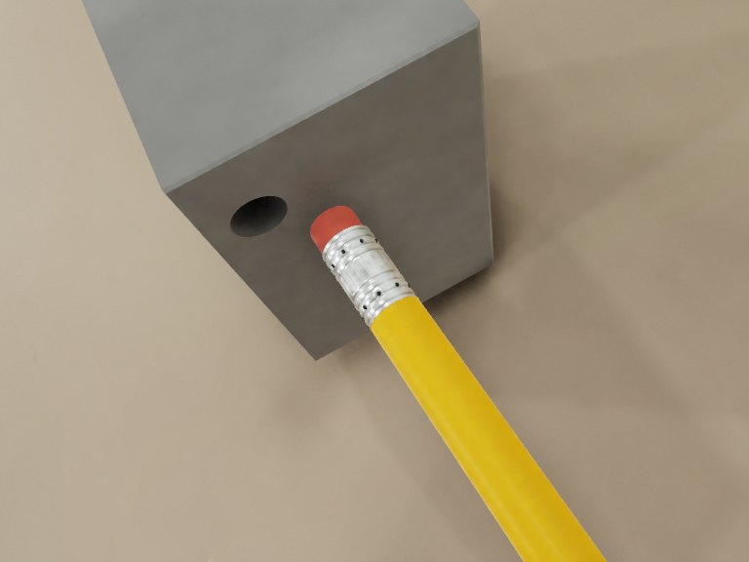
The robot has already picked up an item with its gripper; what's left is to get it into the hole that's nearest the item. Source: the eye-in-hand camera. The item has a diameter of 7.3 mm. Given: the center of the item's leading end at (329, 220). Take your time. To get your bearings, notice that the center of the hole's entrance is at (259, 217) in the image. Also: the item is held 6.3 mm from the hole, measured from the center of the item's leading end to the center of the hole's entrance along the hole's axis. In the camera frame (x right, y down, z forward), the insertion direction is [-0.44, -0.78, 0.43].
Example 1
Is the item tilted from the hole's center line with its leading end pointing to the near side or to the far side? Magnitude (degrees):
0°

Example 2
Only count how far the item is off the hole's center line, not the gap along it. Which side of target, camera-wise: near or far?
Near.

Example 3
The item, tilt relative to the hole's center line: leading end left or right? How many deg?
5° left

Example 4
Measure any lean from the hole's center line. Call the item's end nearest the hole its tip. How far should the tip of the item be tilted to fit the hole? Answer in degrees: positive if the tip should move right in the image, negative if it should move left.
+5°
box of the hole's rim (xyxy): [230, 196, 287, 236]
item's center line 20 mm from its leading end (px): (408, 335)
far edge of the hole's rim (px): (268, 231)
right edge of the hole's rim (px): (286, 203)
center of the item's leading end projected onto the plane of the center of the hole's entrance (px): (311, 187)
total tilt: 5°
